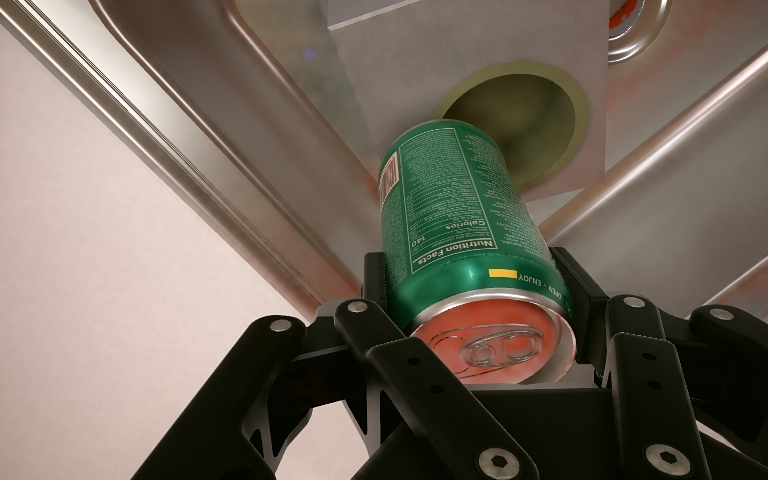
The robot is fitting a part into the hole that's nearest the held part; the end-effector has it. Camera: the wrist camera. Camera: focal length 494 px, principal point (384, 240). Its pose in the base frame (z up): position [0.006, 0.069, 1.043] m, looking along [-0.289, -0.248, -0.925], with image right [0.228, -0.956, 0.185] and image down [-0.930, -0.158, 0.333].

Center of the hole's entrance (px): (504, 137)
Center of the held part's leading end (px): (439, 172)
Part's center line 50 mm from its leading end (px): (456, 243)
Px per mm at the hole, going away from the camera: 1.8
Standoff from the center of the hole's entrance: 7.2 mm
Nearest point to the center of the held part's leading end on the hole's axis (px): (508, 148)
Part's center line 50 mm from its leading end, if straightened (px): (457, 259)
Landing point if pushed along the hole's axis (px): (437, 162)
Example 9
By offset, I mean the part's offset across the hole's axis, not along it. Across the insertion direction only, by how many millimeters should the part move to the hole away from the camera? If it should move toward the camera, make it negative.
-2.1 mm
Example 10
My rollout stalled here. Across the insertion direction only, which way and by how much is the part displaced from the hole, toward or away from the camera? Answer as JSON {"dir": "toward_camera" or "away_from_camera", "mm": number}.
{"dir": "away_from_camera", "mm": 2.1}
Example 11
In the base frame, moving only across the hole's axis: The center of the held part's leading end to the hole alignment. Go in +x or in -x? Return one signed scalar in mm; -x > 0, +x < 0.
-17.5
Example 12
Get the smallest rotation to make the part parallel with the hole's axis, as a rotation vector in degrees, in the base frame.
[3, -9, 2]
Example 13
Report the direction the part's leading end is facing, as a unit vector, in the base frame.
[0.34, -0.06, -0.94]
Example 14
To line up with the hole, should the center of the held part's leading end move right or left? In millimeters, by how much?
Right, 30.6 mm
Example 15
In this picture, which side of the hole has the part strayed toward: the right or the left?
It has strayed toward the left.
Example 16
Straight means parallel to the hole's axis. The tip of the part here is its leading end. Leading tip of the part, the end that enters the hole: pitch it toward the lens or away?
Toward the lens
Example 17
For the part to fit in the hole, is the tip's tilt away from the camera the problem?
Yes
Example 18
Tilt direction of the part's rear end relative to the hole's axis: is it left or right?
Right
